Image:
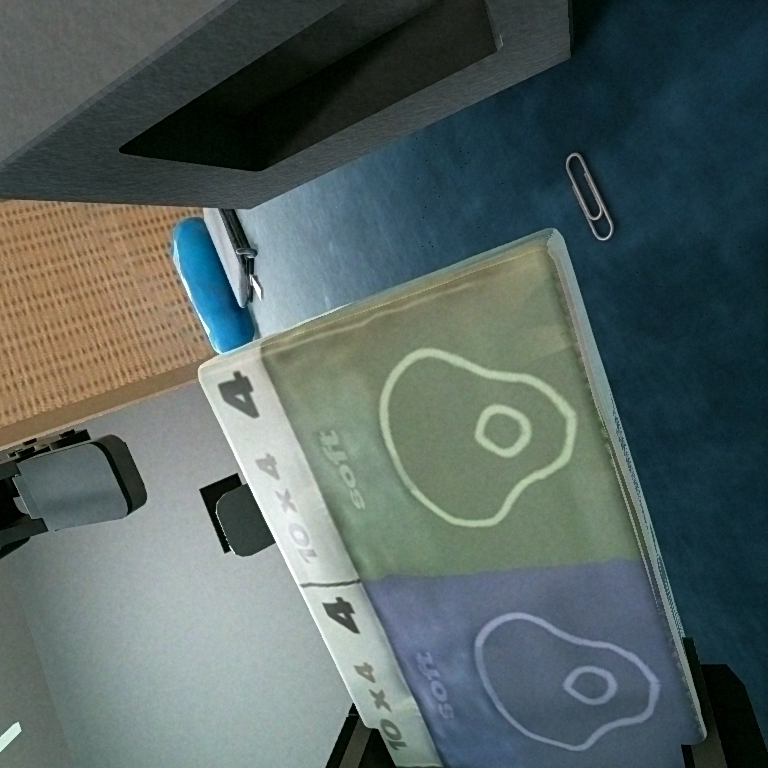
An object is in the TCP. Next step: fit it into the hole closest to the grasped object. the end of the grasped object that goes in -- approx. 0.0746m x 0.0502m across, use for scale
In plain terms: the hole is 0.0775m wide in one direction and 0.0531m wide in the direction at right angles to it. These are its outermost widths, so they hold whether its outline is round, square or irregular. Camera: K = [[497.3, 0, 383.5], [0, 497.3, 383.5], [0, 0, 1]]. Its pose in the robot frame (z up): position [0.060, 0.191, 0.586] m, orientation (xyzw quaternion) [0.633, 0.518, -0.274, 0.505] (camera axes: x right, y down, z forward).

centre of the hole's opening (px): [320, 96]
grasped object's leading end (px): [382, 290]
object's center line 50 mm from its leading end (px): [457, 488]
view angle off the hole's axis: 70°
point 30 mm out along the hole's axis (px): [363, 227]
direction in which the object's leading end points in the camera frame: [-0.36, -0.91, -0.21]
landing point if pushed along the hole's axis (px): [312, 73]
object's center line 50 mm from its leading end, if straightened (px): [448, 495]
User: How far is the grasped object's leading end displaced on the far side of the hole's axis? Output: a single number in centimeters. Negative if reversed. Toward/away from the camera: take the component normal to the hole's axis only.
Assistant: -1.20
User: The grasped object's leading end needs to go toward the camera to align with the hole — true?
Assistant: no
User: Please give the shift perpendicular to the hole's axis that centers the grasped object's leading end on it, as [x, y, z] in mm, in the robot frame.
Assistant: [0.0, -10.9, -5.1]
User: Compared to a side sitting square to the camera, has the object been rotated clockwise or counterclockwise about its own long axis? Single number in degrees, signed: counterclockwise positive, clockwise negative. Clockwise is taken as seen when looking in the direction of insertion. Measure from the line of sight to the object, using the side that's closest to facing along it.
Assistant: 22
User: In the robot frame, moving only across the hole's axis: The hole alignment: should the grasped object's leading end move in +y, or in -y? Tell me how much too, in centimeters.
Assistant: -y, 1.09 cm
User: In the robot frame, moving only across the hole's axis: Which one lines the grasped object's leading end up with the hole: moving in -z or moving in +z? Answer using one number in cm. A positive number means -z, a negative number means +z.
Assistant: 0.51
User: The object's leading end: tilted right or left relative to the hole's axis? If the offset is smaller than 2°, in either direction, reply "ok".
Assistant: left
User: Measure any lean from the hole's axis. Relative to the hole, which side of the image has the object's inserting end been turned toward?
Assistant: Left
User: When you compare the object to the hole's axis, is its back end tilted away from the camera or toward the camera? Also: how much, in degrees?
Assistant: away, 2°
